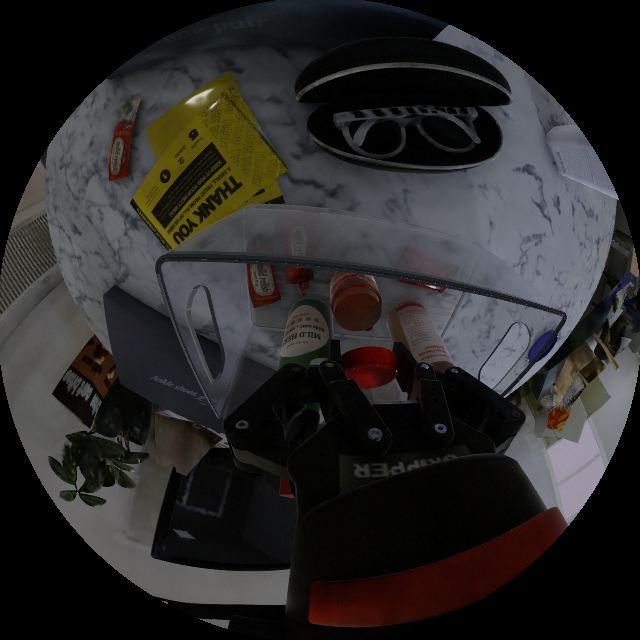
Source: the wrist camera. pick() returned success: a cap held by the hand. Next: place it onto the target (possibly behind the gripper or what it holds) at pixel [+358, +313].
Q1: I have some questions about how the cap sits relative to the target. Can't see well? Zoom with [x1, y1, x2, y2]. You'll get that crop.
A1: [290, 260, 440, 410]
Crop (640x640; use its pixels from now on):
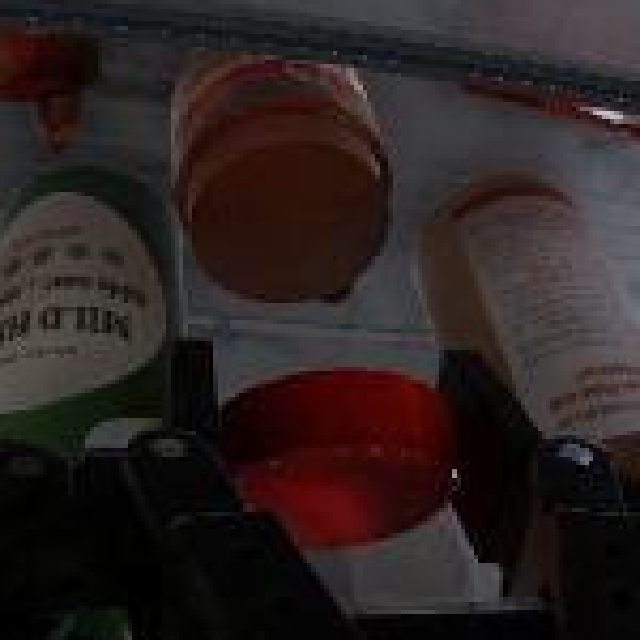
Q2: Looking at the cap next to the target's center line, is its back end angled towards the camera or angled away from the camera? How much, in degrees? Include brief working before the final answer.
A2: If it were straight, the cap would be seen about 51° from end-on
It's seen about 61° from end-on
Its back end leans 61 - 51 = 10° away from the camera, so its leading end points towards the camera
Final answer: away, 10°
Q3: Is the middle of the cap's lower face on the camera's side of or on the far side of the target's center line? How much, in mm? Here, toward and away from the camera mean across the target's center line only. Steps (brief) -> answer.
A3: Leading end at (325, 437), target at (291, 227)
Gap along the axis ≈ 39.9 mm
Pushed straight on, it lands at (299, 288)
Its miss has a component of 60.6 px away from the camera
Scale that way ≈ 3.87 px/mm
Offset = 60.6 / 3.87 = 15.7 mm
Final answer: far side, 15.7 mm
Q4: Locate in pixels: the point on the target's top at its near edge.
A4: (274, 142)
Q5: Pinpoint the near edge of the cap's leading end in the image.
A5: (312, 369)
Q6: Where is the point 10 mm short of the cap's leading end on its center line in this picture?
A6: (330, 488)
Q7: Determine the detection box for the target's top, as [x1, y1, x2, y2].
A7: [189, 141, 390, 303]
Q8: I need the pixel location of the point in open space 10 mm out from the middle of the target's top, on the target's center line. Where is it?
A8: (297, 260)
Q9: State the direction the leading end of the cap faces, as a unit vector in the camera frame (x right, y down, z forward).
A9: [0.02, -0.76, 0.65]
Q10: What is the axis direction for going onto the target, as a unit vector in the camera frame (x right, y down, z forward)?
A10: [0.02, -0.63, 0.78]
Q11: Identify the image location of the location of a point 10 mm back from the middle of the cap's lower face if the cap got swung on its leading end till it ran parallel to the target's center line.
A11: (332, 482)
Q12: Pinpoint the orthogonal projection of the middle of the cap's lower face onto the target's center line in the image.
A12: (319, 376)
